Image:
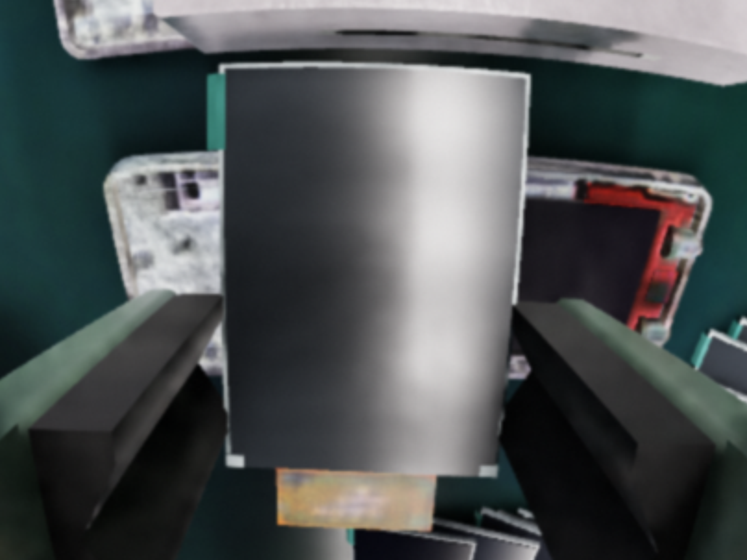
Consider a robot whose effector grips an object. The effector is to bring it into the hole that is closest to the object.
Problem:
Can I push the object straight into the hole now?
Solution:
No. Turn the object 2 degrees clockwise, as seen from its tail end. Move the object 17.5 mm to the right and 3.6 mm further from the camera. Then guide it straight in.

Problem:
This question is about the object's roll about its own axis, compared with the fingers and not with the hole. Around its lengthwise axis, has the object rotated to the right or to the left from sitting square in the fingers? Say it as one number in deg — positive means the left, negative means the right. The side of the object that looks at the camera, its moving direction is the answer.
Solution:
2

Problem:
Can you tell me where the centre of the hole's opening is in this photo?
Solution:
[494, 38]

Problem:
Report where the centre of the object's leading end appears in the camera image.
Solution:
[367, 62]

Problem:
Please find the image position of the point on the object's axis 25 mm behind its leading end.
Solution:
[365, 238]

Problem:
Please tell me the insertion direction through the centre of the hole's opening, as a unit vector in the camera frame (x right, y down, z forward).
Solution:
[0.00, -0.94, -0.34]

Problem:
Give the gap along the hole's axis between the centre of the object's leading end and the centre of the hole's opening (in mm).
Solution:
4.6
